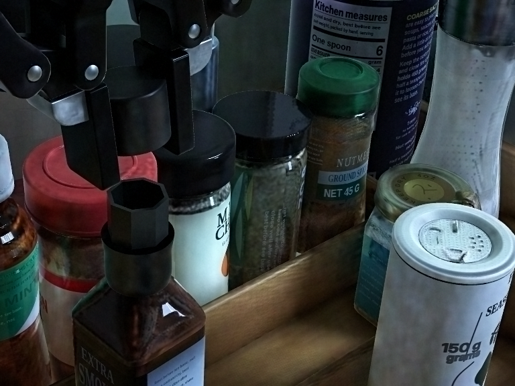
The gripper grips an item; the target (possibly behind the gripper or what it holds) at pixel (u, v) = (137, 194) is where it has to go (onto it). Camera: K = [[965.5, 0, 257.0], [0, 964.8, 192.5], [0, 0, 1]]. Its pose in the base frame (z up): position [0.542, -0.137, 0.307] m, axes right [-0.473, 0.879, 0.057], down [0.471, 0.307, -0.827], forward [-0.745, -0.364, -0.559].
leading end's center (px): [132, 137]
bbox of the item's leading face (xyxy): [93, 119, 171, 156]
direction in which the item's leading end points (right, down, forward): [0.07, 0.85, 0.52]
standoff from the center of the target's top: 2.21 cm
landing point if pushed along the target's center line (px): [133, 192]

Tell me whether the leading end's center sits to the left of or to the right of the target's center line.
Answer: left

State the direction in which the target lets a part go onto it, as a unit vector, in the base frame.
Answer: [0.00, 0.00, -1.00]

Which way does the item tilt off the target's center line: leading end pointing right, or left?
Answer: right

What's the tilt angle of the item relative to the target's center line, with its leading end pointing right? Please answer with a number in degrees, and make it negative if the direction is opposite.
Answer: 7

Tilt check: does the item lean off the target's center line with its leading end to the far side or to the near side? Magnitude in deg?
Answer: near side, 3°

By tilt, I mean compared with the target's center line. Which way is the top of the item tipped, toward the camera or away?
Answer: away

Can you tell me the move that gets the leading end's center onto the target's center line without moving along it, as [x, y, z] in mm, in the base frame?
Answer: [0.2, 1.9, 0.0]

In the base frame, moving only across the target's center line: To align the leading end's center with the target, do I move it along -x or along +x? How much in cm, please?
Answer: +x, 0.02 cm

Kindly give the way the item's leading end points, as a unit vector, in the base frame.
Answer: [-0.02, 0.13, -0.99]
